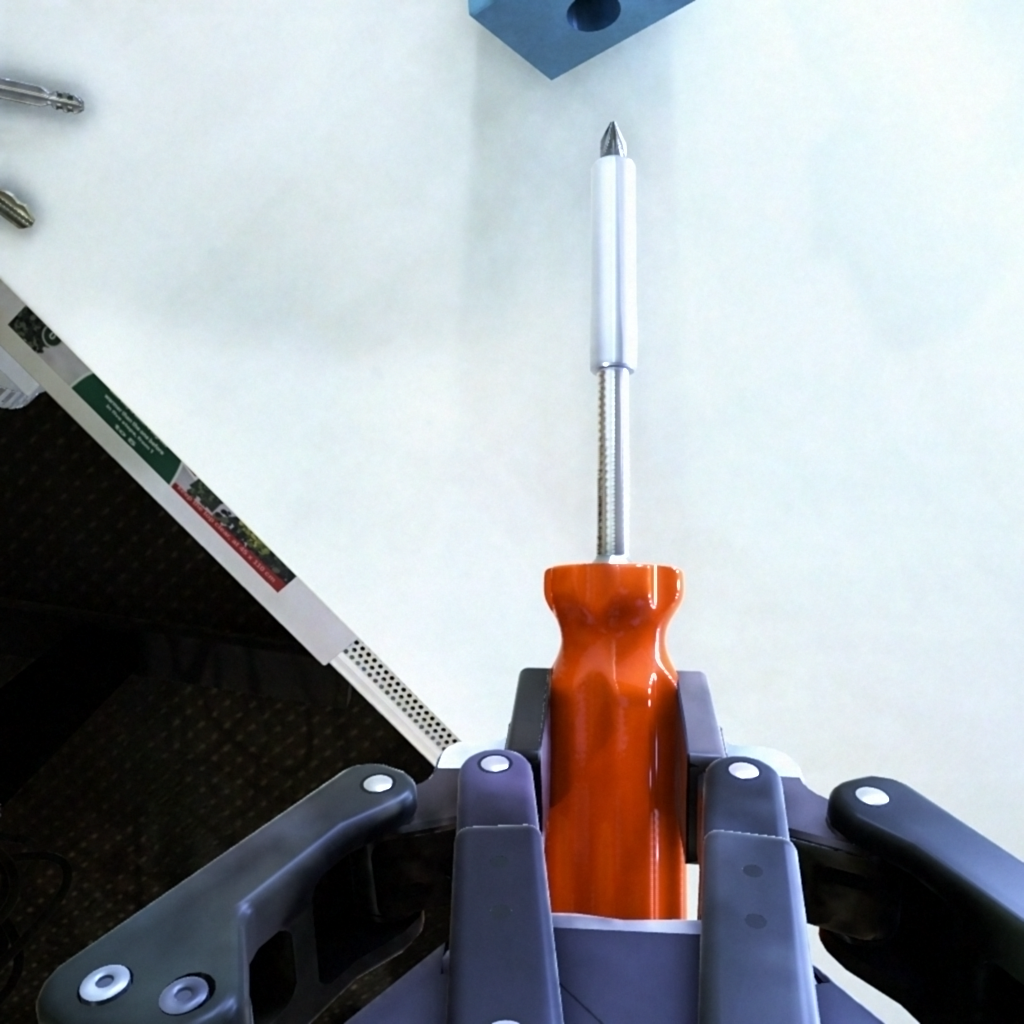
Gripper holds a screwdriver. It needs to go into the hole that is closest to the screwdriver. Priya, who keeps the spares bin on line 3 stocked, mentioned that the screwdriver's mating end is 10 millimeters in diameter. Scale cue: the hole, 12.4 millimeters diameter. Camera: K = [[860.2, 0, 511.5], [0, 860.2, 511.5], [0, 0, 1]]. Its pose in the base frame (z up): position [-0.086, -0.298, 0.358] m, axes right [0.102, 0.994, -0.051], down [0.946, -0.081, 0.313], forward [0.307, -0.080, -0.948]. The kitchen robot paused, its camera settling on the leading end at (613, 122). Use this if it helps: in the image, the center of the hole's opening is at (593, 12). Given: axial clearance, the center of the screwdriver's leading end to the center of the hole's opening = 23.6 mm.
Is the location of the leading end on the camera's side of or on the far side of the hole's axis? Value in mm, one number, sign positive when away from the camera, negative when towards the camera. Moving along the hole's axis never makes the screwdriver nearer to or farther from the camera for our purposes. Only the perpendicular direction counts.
6
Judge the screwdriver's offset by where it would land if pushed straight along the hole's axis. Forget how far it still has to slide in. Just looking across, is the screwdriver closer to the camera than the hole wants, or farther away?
farther away
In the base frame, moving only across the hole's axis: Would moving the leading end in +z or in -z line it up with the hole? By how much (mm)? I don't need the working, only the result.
+z, 5 mm
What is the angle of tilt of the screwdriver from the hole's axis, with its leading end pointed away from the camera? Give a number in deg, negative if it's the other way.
1
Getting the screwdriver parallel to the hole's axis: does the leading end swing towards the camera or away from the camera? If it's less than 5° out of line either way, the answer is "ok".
ok
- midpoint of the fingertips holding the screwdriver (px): (611, 710)
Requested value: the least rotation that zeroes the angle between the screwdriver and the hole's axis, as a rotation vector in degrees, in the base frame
[-2, 1, 4]
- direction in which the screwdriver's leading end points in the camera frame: [0.02, -0.99, 0.15]
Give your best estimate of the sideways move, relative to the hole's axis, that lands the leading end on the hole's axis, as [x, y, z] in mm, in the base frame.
[-2.7, -2.6, 5.5]
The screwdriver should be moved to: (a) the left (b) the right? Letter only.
a
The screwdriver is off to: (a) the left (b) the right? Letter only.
b
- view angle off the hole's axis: 52°
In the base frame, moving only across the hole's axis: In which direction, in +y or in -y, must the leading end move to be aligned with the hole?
-y
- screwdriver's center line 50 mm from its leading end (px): (613, 329)
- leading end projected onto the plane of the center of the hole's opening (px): (604, 29)
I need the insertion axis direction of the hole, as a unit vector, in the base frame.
[-0.90, 0.00, -0.45]
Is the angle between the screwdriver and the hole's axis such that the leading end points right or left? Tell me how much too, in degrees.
right, 5°
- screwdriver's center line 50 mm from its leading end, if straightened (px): (632, 329)
